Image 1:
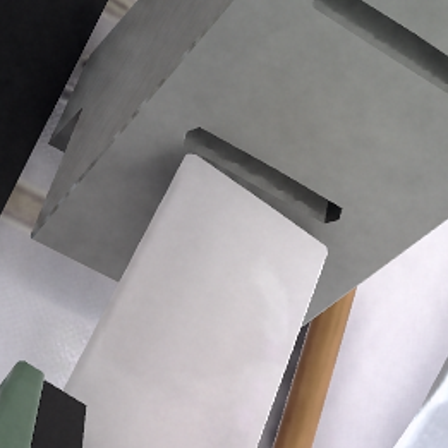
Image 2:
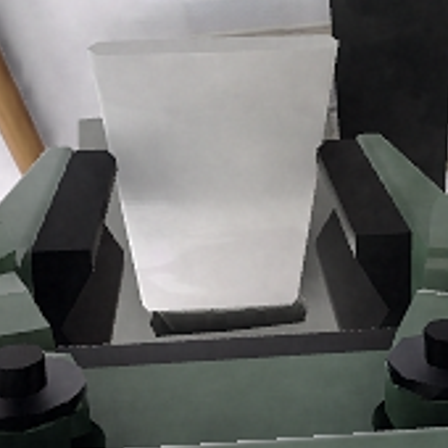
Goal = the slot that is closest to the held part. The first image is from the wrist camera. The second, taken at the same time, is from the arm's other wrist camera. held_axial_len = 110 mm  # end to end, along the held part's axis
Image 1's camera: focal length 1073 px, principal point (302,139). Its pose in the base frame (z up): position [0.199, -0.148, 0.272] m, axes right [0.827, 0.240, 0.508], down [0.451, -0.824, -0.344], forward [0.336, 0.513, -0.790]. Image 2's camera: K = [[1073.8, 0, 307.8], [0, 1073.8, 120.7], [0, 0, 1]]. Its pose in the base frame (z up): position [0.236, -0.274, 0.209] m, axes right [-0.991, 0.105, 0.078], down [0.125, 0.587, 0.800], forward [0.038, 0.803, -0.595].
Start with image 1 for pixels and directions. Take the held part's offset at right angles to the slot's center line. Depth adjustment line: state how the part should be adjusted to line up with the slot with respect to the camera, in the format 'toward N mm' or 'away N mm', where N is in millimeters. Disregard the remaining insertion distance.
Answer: toward 2.7 mm
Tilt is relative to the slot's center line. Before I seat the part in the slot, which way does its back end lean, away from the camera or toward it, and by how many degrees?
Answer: Away from the camera, by 2 degrees.
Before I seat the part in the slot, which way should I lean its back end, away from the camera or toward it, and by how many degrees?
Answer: Toward the camera, by 2 degrees.
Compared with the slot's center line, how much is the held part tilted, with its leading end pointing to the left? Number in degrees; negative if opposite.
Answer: -9
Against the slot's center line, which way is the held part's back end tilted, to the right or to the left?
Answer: left
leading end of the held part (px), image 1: (258,204)
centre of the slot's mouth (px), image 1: (264,176)
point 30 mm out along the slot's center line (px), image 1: (237,296)
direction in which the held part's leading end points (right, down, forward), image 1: [0.29, -0.68, 0.67]
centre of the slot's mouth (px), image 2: (229,316)
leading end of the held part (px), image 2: (220,301)
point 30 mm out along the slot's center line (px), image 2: (211,284)
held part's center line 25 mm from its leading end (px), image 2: (219,263)
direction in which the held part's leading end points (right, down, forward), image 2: [-0.06, 0.48, 0.88]
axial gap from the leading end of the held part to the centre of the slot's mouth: 5.2 mm
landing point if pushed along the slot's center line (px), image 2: (223,306)
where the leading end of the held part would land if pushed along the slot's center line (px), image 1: (262,185)
